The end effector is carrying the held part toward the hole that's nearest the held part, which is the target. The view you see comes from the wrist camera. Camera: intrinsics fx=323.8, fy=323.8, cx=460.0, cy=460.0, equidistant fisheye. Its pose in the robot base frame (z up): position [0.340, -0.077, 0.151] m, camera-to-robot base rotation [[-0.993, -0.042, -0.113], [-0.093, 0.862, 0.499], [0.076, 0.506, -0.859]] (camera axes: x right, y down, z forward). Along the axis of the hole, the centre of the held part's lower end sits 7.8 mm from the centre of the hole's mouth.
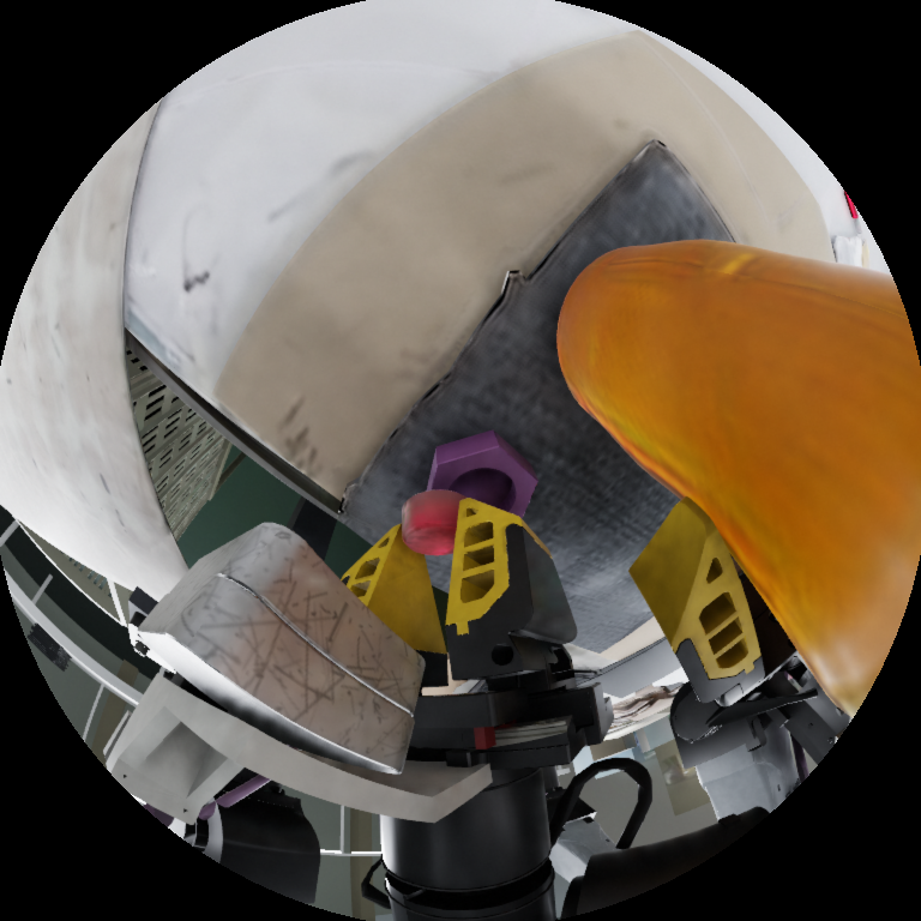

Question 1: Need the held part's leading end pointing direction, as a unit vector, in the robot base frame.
[0.04, -0.33, -0.94]

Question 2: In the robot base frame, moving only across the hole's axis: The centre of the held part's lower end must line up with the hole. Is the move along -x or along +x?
-x

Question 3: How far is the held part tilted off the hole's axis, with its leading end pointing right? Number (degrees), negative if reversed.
+1

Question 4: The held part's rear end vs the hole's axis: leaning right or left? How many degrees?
Left, 1°

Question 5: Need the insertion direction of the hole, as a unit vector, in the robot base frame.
[0.00, 0.00, -1.00]

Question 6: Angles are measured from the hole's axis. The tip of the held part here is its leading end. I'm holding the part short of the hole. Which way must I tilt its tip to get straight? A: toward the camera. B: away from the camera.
B

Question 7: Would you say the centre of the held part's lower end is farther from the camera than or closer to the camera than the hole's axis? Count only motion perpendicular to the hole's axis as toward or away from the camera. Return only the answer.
Closer
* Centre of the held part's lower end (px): (437, 508)
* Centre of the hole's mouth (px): (481, 497)
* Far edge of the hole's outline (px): (483, 524)
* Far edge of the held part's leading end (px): (441, 525)
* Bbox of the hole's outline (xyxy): [446, 468, 516, 524]
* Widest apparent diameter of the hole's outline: 71 px
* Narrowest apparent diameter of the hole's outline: 55 px
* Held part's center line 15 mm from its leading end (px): (439, 537)
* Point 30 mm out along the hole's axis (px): (491, 541)
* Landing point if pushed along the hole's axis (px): (437, 498)
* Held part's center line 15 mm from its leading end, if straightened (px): (438, 530)
